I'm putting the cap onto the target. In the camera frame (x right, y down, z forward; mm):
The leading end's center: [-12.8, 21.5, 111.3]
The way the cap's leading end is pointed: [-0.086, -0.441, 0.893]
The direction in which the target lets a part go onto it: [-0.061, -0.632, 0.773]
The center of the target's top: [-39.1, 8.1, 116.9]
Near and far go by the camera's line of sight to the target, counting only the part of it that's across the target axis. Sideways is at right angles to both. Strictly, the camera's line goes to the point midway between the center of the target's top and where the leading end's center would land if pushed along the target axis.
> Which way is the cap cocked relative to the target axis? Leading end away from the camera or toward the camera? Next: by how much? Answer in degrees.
13° away
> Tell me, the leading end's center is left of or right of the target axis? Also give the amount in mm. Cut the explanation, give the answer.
26 mm right
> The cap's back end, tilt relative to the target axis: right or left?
left
